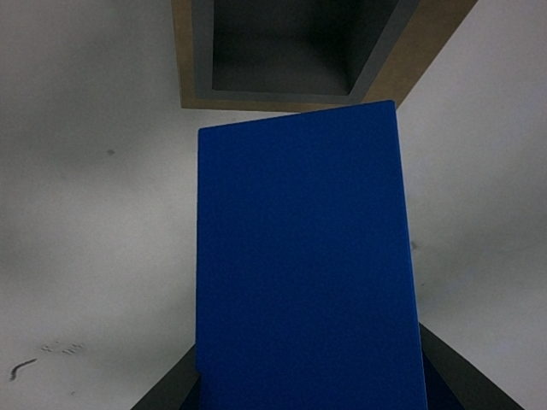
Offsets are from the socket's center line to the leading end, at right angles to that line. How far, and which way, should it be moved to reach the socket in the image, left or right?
3 mm left

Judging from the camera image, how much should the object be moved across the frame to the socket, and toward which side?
3 mm toward the left

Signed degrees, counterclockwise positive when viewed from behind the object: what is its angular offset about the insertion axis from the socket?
+23

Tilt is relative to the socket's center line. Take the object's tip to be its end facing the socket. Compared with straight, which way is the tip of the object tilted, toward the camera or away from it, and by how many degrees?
Toward the camera, 3°

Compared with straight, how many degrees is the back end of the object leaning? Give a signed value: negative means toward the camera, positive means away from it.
+3°

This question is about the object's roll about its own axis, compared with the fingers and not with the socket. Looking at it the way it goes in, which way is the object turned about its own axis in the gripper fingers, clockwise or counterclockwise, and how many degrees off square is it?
10° counterclockwise

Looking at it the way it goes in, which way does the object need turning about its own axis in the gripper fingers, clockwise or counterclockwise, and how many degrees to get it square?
10° clockwise
